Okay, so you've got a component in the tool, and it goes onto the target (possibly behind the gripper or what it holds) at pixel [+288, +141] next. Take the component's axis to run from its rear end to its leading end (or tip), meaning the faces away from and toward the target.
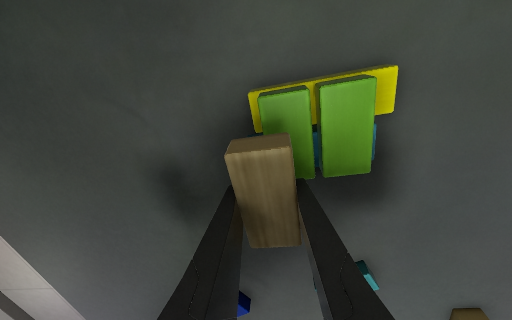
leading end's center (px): (268, 185)
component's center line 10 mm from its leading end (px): (267, 198)
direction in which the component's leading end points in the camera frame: [0.08, -0.50, 0.86]
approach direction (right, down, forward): [0.09, -0.46, 0.88]
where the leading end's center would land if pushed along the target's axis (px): (270, 162)
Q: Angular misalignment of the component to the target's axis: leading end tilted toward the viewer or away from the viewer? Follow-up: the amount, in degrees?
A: toward, 3°
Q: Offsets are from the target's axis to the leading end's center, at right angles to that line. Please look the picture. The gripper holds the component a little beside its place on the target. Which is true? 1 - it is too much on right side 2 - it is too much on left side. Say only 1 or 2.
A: 2
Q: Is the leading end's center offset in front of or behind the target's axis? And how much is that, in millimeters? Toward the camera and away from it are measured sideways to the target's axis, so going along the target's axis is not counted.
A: behind, 13.1 mm
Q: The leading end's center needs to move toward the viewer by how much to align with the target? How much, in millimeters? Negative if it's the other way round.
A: 13.1
